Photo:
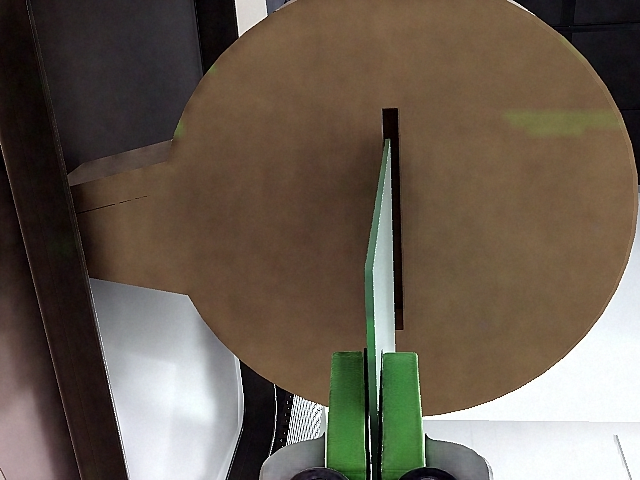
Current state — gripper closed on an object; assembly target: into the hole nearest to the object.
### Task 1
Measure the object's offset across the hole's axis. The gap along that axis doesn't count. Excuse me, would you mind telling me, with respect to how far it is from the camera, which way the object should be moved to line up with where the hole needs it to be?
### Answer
Nearer the camera
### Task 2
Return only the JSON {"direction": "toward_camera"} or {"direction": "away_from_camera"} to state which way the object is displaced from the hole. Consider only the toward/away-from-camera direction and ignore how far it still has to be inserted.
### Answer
{"direction": "away_from_camera"}
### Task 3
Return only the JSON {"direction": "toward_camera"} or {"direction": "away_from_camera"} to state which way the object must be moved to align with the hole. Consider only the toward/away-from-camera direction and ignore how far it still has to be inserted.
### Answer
{"direction": "toward_camera"}
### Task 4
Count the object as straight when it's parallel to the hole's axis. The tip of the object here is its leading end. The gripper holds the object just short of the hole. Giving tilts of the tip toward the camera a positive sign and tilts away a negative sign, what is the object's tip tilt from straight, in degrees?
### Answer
-4.4°
